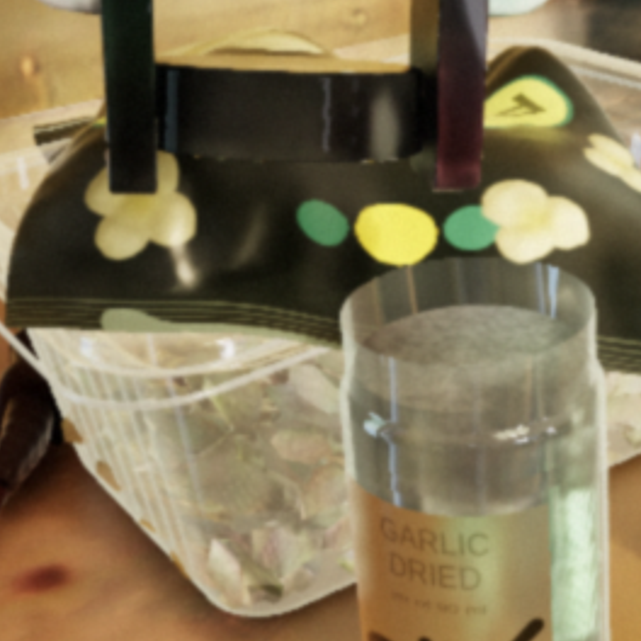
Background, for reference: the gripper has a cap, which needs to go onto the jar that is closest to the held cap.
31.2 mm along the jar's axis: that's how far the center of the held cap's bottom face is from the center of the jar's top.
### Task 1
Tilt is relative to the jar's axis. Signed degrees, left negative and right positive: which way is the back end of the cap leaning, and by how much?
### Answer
+7°
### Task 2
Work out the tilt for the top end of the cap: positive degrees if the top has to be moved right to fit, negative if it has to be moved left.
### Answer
-7°
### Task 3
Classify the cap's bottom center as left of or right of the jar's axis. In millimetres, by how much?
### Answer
left, 26.6 mm
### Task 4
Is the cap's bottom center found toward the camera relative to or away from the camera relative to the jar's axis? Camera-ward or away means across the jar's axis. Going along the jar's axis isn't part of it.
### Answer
away
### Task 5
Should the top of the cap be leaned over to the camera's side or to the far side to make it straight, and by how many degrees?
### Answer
To the camera's side, 12 degrees.
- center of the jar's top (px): (469, 354)
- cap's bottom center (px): (282, 145)
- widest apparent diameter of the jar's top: 235 px
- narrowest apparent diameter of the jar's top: 107 px
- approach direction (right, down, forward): [0.07, 0.91, 0.40]
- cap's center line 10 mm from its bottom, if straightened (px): (275, 84)
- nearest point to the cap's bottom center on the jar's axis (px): (458, 166)
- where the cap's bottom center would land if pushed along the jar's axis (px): (302, 322)
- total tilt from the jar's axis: 14°
